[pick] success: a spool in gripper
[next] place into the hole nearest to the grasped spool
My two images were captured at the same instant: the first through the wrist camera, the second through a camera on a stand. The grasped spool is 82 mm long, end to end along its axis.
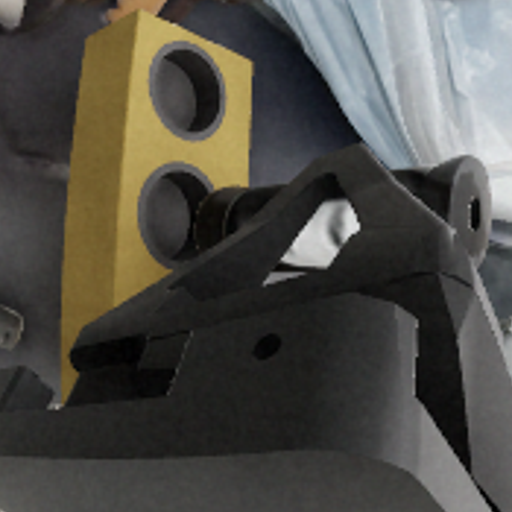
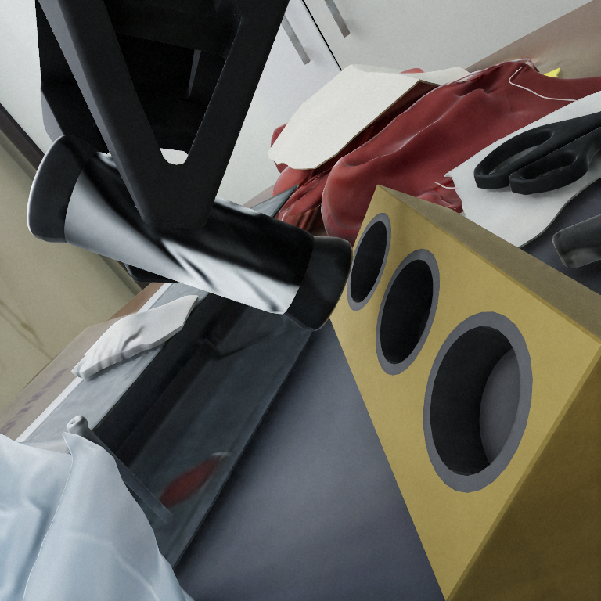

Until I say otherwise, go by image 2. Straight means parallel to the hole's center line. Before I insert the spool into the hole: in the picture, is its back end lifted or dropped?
Lifted

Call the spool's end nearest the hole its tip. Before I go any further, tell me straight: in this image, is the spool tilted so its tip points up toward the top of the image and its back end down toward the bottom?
No

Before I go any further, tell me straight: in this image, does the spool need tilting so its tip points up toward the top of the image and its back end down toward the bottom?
Yes

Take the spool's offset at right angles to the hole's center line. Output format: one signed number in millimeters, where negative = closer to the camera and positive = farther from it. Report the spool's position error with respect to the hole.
6

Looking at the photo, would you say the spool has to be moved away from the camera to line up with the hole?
No

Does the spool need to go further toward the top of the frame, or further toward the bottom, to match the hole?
Further toward the bottom

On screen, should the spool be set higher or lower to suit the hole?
lower
